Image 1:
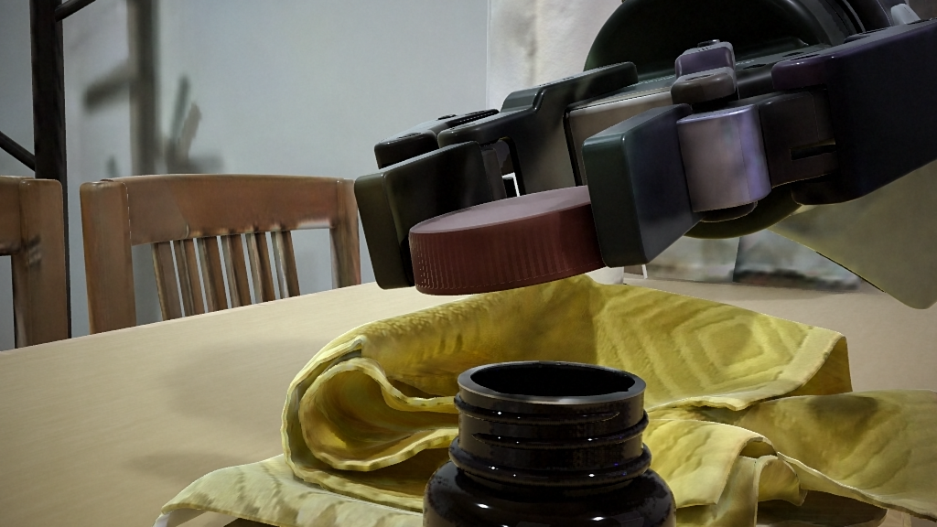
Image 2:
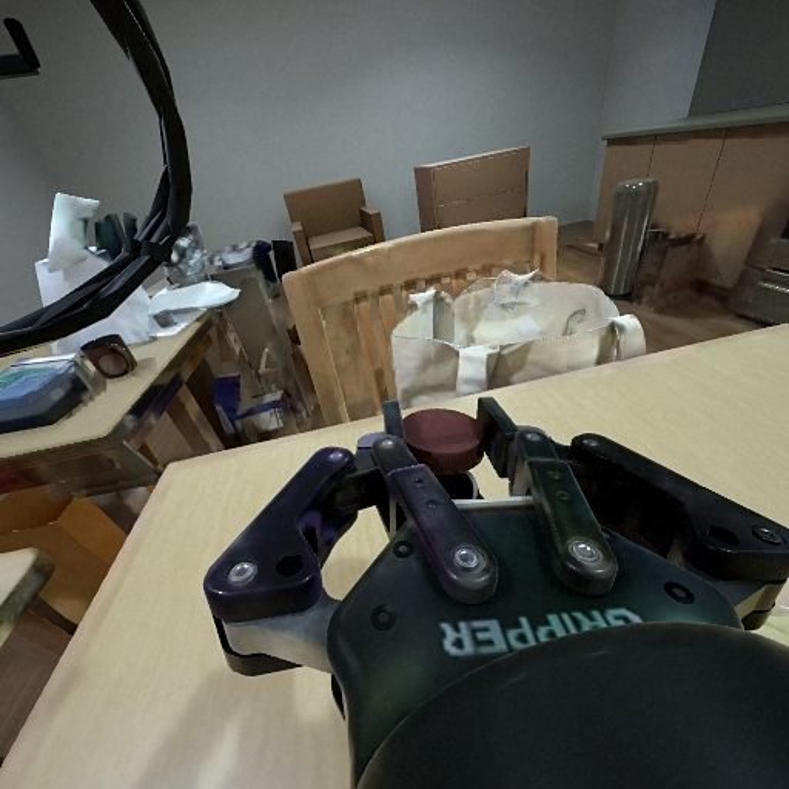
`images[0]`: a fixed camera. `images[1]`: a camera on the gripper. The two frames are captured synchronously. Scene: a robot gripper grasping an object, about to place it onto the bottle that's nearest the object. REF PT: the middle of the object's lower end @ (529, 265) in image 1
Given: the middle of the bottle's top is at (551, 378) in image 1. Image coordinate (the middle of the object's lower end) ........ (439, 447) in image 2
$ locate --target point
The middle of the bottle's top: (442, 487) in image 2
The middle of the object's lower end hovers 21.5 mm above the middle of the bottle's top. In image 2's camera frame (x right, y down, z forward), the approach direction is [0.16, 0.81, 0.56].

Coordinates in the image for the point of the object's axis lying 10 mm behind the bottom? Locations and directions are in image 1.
(518, 211)
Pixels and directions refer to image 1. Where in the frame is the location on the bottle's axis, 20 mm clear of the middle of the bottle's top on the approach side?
(553, 271)
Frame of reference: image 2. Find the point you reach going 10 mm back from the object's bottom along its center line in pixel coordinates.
(440, 429)
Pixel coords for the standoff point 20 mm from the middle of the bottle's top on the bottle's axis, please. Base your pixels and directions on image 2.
(438, 459)
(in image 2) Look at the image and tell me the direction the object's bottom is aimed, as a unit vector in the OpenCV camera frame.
[0.01, 0.90, 0.43]
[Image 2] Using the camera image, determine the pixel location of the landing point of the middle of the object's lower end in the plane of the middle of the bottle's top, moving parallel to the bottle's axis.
(443, 477)
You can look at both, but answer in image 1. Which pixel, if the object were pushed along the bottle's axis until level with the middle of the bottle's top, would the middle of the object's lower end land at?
(527, 383)
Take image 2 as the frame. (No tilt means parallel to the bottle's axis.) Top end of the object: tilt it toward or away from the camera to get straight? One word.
toward
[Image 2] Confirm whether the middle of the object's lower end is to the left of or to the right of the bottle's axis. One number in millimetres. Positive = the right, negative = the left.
1
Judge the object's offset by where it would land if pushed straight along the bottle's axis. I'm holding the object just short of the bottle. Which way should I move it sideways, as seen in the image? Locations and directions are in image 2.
Left.
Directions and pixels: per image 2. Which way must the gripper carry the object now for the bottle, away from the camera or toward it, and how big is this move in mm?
Toward the camera, 6 mm.
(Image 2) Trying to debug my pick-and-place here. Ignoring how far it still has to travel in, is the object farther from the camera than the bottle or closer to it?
Farther
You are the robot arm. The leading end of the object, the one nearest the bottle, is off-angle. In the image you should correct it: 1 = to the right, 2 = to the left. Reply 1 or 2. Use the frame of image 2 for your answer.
1
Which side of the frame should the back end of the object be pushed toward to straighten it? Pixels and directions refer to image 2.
Left
